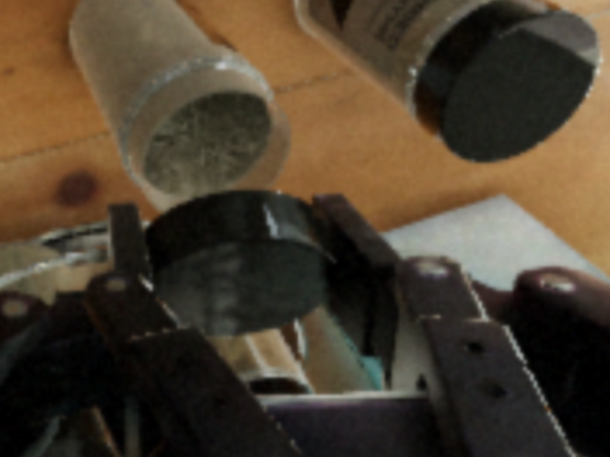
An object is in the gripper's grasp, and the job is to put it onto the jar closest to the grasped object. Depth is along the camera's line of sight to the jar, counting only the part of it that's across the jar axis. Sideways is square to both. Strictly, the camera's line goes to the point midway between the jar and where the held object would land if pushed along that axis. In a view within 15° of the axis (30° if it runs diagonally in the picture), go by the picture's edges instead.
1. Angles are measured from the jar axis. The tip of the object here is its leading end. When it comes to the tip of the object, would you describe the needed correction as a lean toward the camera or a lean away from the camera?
Away
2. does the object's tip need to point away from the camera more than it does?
yes
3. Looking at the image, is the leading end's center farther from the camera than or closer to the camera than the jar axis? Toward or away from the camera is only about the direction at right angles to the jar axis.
Farther
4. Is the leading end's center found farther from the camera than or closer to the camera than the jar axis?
Farther
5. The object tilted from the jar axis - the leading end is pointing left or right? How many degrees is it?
Right, 17°
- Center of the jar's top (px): [216, 158]
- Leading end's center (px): [229, 246]
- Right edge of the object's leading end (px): [324, 219]
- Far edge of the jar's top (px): [246, 208]
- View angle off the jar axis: 39°
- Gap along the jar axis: 20.7 mm
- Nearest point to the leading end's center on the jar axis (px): [248, 207]
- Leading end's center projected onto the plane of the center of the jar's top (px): [199, 195]
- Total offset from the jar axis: 11.5 mm
